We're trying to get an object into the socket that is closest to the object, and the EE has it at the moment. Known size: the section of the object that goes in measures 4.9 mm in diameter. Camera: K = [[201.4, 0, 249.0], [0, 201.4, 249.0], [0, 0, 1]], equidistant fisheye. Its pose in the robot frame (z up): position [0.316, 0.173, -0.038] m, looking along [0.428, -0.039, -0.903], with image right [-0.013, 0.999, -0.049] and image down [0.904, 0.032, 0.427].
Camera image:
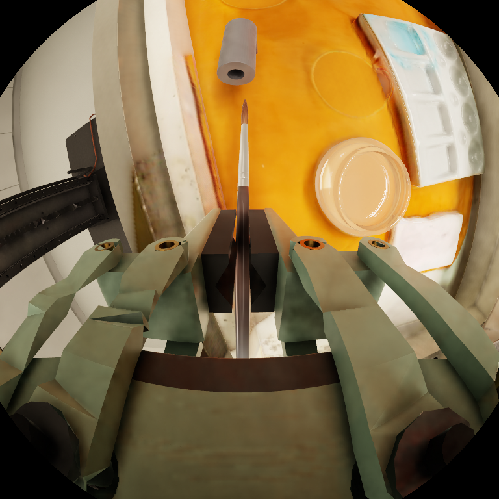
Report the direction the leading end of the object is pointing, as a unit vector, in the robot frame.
[-0.95, -0.02, -0.31]

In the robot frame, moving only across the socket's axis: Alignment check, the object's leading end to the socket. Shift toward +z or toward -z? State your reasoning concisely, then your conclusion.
Move to the right ≈ -6.1 mm, along [0.04, 0.99, -0.11]
Move away from the viewer ≈ -15.8 mm, along [0.33, -0.12, -0.93]
z: -6.1 × -0.11 + -15.8 × -0.93 = 15.4 mm
Answer: +z

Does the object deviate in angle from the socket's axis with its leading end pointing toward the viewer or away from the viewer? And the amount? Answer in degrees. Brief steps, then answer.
Leading end at (245, 99)
50 mm back along its center line: (243, 178)
If it were straight, that would be at (241, 177)
The difference has a component of 0.6 px away from the viewer
At about 0.48 px/mm, that's 0.6 / 0.48 = 1.2 mm
Its tail end leans asin(1.2 / 50) = 1° that way, so its leading end points toward the viewer
Answer: 1 degree toward

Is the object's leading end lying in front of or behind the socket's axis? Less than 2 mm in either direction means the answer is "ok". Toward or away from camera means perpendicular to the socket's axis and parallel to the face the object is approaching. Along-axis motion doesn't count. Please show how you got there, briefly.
Leading end at (245, 99), socket at (235, 74)
Gap along the axis ≈ 6.4 mm
Pushed straight in, it lands at (245, 91)
Its miss has a component of 16.7 px away from the viewer
Scale that way ≈ 1.06 px/mm
Offset = 16.7 / 1.06 = 15.8 mm
Answer: behind

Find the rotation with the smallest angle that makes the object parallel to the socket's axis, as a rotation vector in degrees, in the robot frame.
[0, -2, -1]

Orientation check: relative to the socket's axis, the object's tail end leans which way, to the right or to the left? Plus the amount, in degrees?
1 degree right

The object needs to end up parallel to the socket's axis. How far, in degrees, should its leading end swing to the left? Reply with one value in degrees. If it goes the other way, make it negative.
-1

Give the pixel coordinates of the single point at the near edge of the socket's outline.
(236, 69)

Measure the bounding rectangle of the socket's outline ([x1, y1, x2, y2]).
[227, 69, 244, 79]

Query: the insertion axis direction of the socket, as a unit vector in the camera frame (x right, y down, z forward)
[0.03, -0.99, -0.10]

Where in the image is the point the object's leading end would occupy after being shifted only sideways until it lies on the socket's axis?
(235, 82)
